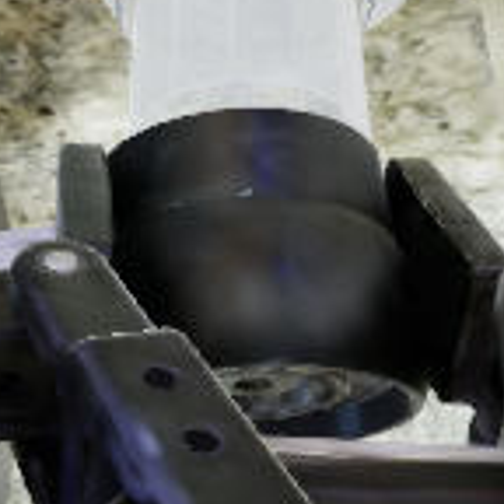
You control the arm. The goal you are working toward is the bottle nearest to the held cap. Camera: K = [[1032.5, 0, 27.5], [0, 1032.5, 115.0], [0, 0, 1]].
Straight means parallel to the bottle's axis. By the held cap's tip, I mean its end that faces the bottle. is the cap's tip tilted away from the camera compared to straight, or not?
no
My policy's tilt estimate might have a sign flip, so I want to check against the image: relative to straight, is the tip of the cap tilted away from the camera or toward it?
The tip is tilted toward the camera.
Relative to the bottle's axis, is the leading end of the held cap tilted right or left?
Left
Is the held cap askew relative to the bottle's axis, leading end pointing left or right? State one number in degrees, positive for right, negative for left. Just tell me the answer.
-4
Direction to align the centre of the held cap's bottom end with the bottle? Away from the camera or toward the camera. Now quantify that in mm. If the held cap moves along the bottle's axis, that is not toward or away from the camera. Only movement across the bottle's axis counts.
Away, 2 mm
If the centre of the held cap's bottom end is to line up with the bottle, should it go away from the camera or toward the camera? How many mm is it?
Away, 2 mm
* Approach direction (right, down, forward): [0.11, -0.80, 0.59]
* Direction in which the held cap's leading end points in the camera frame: [0.02, -0.85, 0.52]
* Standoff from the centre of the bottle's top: 7 mm
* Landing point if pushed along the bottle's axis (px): (233, 145)
